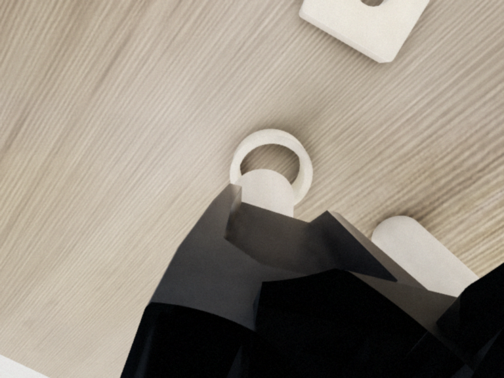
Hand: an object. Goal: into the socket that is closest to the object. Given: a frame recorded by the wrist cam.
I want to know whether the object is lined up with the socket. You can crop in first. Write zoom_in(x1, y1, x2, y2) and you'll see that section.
zoom_in(200, 90, 360, 250)
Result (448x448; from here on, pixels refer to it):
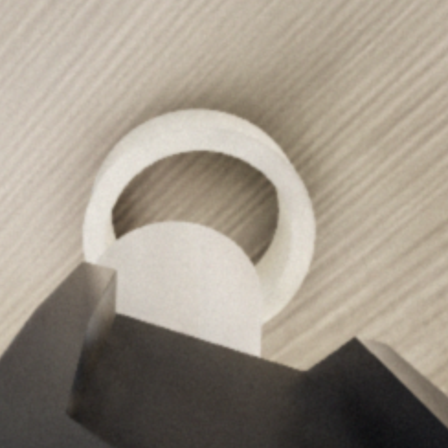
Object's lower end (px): (172, 304)
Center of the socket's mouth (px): (198, 242)
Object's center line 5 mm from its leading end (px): (174, 320)
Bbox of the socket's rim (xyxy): [106, 151, 291, 325]
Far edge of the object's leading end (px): (180, 380)
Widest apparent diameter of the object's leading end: 177 px
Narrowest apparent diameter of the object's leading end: 159 px
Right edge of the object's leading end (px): (261, 295)
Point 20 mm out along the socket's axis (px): (205, 289)
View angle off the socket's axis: 21 degrees
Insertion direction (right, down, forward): [0.02, -0.40, 0.92]
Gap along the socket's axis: 30.4 mm
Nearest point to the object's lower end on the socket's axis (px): (209, 320)
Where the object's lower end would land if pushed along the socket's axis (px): (169, 229)
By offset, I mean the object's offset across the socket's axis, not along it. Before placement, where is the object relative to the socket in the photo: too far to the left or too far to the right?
It's too far to the left.
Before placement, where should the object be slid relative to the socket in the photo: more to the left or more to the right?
It should be slid more to the right.
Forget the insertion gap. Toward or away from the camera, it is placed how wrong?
Too much toward the camera
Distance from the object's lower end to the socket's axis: 5.7 mm
